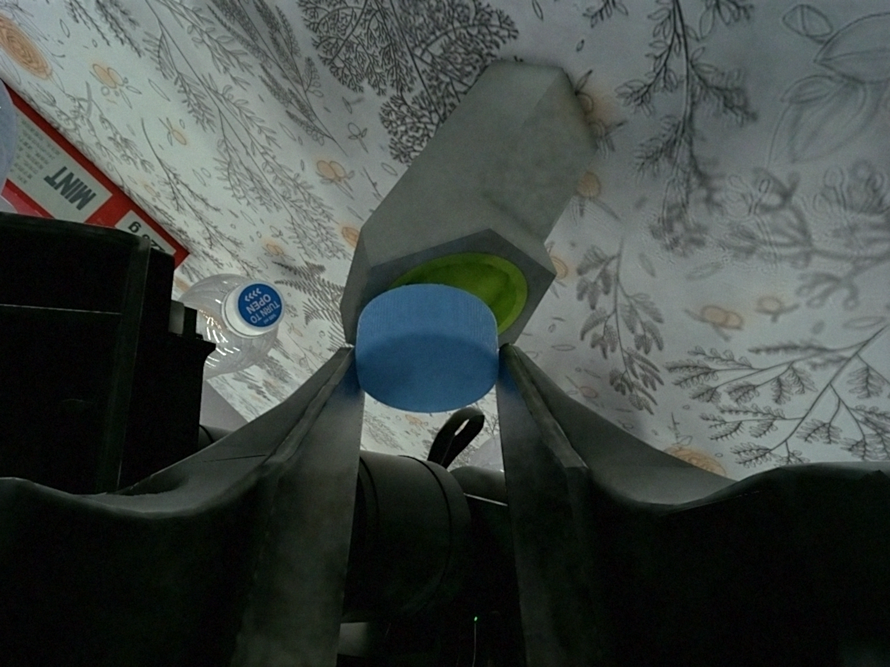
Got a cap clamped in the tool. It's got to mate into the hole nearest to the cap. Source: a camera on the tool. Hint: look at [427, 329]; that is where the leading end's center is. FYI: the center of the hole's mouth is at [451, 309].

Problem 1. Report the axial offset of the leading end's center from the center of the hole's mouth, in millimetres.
11.5 mm

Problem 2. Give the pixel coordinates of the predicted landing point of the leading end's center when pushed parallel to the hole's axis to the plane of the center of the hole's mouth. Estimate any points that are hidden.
[417, 293]

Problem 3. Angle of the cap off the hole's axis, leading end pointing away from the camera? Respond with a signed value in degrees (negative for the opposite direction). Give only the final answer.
+3

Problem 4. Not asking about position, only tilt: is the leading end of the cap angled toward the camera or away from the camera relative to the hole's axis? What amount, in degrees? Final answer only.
Away, 3°

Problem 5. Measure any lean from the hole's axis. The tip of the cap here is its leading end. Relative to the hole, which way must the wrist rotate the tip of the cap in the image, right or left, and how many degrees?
Left, 13 degrees

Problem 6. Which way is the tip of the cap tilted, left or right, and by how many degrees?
Right, 13 degrees

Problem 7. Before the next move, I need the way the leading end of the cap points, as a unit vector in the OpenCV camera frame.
[0.00, -0.79, 0.62]

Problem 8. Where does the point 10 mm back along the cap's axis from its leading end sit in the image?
[427, 363]

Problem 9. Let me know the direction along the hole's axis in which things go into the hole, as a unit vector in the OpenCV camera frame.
[-0.23, -0.78, 0.58]

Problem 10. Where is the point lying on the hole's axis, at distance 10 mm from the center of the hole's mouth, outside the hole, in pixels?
[461, 340]

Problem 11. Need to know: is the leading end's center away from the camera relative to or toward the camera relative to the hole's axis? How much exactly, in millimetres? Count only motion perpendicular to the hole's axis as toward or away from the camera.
Toward, 10.5 mm

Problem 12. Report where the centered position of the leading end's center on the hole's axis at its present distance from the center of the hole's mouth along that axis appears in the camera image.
[462, 344]

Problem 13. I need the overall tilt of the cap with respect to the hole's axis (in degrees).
13°
